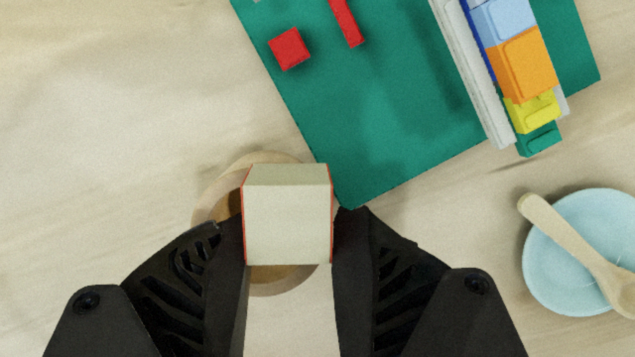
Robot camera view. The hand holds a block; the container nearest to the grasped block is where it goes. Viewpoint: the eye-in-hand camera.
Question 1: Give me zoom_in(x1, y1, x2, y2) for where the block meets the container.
zoom_in(140, 0, 490, 350)
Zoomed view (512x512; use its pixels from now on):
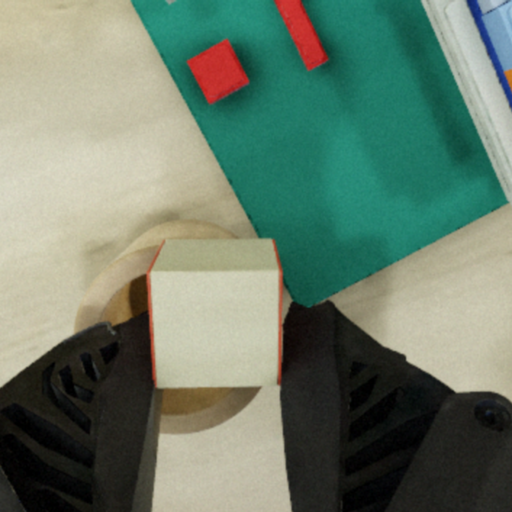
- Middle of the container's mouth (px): [174, 344]
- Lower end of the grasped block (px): [220, 288]
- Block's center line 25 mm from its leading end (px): [216, 324]
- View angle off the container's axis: 21°
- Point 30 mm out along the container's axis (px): [160, 388]
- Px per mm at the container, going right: 3.5
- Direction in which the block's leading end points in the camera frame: [-0.04, -0.29, 0.96]
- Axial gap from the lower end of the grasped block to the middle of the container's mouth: 3.1 mm
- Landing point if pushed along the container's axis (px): [220, 286]

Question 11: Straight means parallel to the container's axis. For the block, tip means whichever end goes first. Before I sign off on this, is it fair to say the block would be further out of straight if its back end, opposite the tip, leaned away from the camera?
Yes

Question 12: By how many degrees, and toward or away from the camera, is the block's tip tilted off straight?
5 degrees, toward the camera.

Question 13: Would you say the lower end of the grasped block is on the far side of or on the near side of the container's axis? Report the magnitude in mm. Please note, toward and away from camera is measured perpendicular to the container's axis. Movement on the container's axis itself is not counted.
Near side, 19.9 mm

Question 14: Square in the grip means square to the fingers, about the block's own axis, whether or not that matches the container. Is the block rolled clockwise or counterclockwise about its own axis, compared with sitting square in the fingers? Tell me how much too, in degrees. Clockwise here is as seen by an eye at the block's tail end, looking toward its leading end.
Clockwise, 1°
